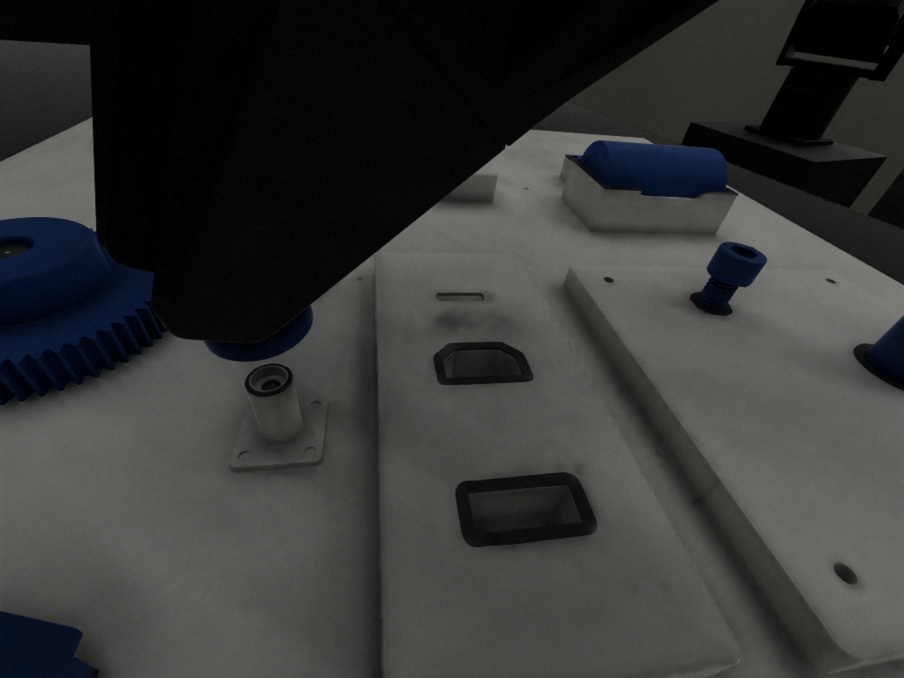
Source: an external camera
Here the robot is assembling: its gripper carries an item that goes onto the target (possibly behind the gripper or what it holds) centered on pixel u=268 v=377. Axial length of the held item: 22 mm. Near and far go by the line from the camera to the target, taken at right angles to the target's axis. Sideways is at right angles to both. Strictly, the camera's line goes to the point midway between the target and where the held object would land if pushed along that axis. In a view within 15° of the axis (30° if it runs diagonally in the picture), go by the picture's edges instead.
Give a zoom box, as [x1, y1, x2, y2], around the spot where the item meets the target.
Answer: [80, 230, 390, 540]
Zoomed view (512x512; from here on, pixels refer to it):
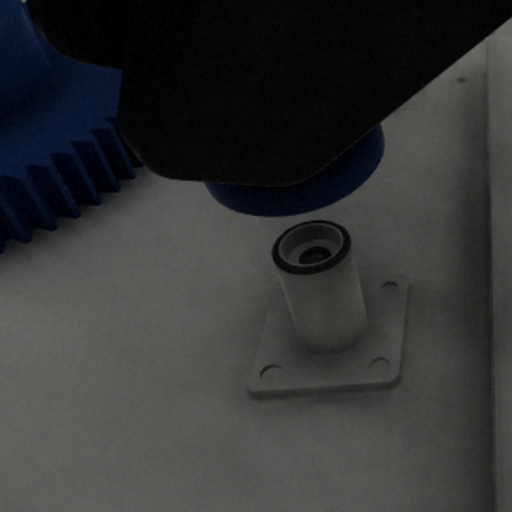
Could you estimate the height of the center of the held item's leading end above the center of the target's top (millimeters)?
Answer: 20.3 mm
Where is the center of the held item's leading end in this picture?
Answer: (299, 158)
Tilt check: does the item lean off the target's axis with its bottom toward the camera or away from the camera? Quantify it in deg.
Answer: away, 3 deg
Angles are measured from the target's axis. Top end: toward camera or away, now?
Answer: toward
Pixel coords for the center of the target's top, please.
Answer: (311, 243)
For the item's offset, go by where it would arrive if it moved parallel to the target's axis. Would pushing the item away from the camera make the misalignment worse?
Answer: No
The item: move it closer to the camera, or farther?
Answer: Farther
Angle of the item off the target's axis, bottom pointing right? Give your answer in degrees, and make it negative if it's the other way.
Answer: 5
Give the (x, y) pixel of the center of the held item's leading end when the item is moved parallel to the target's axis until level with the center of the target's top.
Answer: (337, 309)
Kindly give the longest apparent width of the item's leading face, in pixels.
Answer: 184 px
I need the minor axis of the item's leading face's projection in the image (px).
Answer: 109 px
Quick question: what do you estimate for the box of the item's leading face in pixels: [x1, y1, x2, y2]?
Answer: [206, 105, 386, 221]
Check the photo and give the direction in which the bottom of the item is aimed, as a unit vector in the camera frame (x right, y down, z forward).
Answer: [-0.04, 0.71, 0.71]
